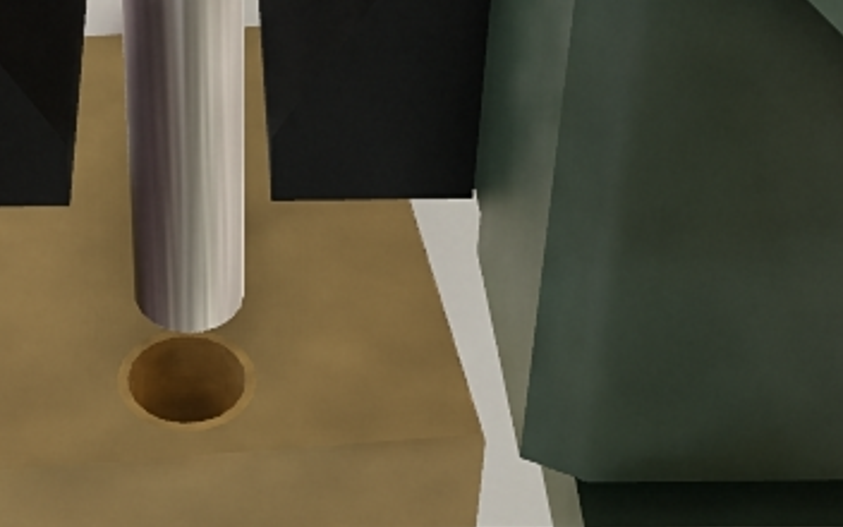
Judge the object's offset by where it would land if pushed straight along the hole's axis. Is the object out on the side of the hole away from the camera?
No
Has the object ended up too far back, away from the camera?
No
